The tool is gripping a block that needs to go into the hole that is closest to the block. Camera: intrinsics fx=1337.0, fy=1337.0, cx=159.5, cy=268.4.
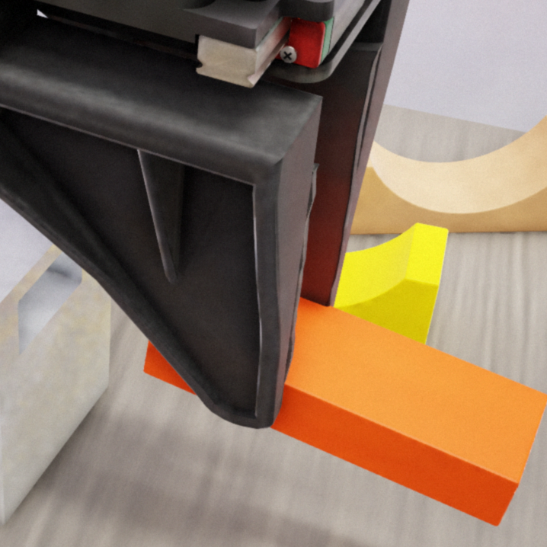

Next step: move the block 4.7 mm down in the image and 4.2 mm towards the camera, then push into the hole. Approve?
Not yet. Swing the block's rear end 3 deg up in the image and 5 deg towards the camera, pivoting on its leading end. Then make that move, and push it straight in.
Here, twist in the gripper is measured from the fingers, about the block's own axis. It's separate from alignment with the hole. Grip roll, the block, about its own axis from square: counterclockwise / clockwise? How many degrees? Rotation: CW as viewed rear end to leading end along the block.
1 deg counterclockwise
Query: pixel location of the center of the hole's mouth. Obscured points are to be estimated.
[51, 291]
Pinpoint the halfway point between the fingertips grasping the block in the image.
[236, 349]
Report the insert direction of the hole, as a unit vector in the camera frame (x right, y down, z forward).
[-0.90, -0.31, 0.31]
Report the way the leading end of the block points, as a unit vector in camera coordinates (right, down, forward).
[-0.90, -0.37, 0.24]
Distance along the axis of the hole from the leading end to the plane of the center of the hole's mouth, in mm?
25.4 mm
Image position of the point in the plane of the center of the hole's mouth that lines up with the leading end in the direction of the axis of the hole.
[65, 273]
